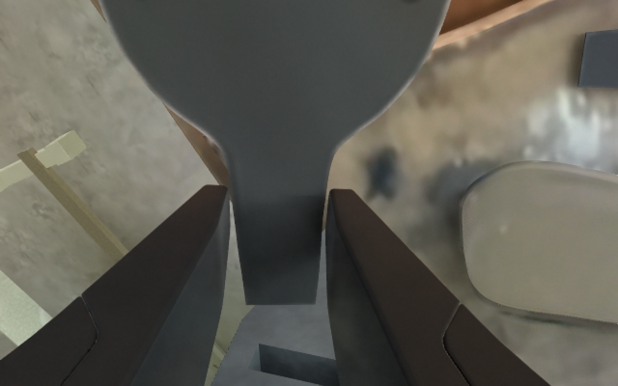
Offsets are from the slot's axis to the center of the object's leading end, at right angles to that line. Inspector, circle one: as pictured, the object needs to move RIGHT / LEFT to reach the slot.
Right
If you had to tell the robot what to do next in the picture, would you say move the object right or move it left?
I'd say move it right.
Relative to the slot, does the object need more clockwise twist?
Yes.
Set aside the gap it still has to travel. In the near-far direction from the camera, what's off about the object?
It's too far from the camera.
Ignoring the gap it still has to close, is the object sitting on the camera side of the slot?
No
